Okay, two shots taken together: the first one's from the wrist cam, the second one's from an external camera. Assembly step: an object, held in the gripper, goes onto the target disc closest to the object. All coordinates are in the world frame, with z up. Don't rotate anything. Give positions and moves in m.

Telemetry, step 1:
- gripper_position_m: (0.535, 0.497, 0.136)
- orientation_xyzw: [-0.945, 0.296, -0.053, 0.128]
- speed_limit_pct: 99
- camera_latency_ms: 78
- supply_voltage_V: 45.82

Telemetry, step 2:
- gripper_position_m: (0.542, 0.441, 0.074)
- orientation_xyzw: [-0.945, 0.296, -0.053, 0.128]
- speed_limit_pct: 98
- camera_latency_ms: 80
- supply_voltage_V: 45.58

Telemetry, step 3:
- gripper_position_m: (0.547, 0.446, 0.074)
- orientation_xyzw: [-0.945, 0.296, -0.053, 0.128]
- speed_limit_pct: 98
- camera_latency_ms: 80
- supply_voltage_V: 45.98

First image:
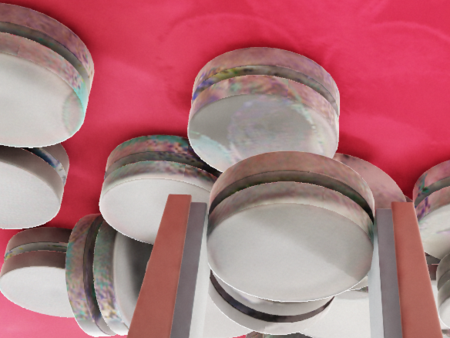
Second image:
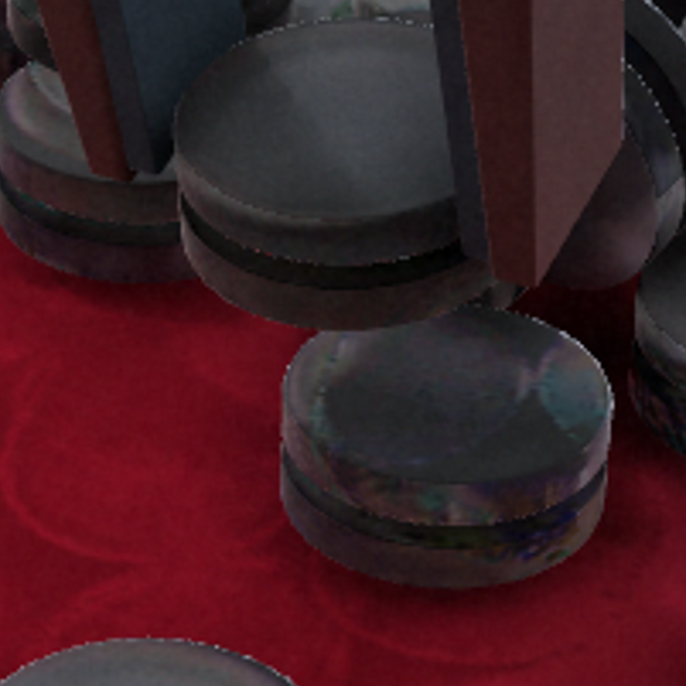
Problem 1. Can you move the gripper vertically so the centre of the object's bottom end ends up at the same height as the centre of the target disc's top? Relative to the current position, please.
(0.000, 0.000, -0.020)

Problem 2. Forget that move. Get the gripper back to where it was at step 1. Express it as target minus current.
(-0.012, 0.051, 0.062)
